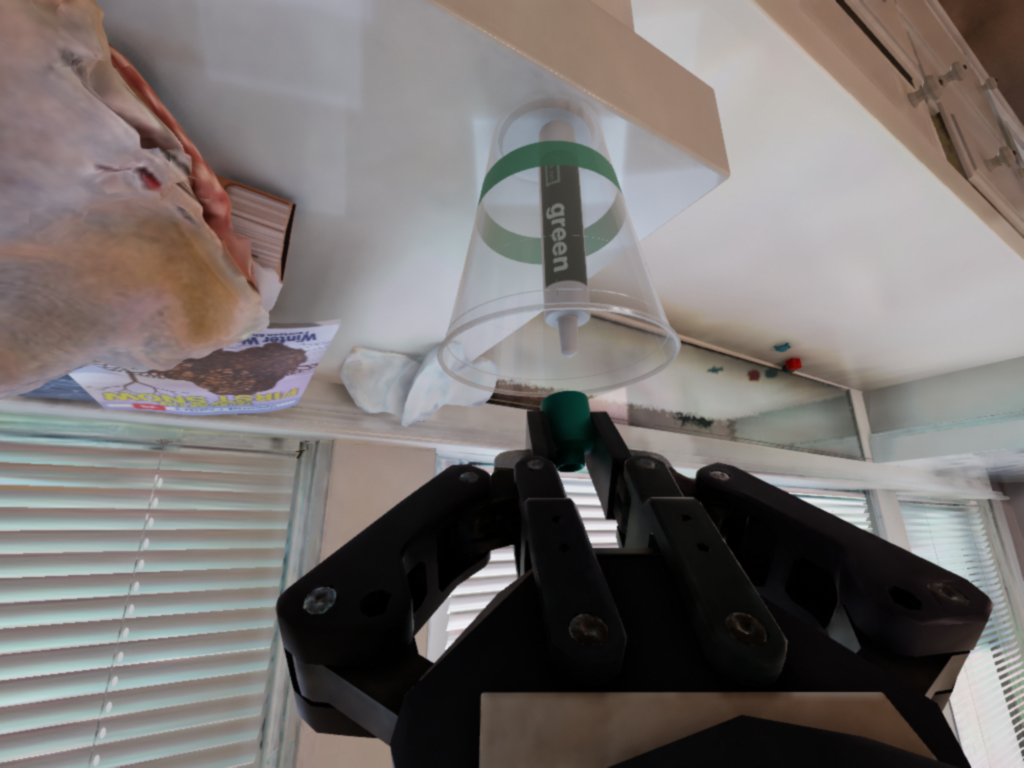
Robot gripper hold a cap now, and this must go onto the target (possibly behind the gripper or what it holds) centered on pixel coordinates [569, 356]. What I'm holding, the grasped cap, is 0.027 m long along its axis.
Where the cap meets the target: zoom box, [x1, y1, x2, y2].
[460, 300, 640, 480]
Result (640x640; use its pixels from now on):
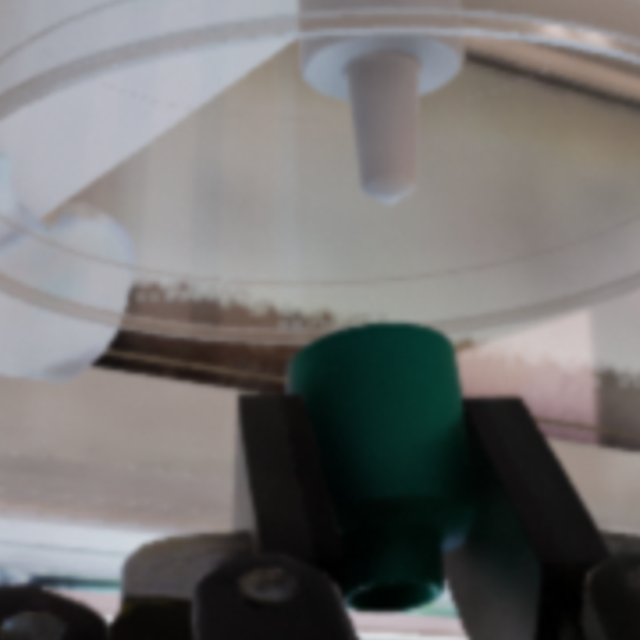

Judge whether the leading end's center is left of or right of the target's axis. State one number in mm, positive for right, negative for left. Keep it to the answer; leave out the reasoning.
-3

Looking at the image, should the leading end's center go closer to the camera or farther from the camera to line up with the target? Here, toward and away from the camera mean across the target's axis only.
closer

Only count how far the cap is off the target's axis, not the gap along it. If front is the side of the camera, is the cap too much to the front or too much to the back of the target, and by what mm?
Too much to the back, 7 mm.

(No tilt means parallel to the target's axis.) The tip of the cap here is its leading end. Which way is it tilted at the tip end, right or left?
left

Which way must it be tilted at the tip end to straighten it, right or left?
right

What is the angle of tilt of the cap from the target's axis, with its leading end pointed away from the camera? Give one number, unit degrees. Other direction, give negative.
12.6

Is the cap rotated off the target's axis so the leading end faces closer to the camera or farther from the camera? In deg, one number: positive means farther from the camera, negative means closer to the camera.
12.6
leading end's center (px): [369, 358]
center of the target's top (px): [389, 199]
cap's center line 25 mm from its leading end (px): [389, 576]
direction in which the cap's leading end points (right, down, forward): [-0.02, -0.86, 0.52]
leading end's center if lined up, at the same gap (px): [397, 338]
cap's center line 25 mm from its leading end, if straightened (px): [381, 590]
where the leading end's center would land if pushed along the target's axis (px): [363, 224]
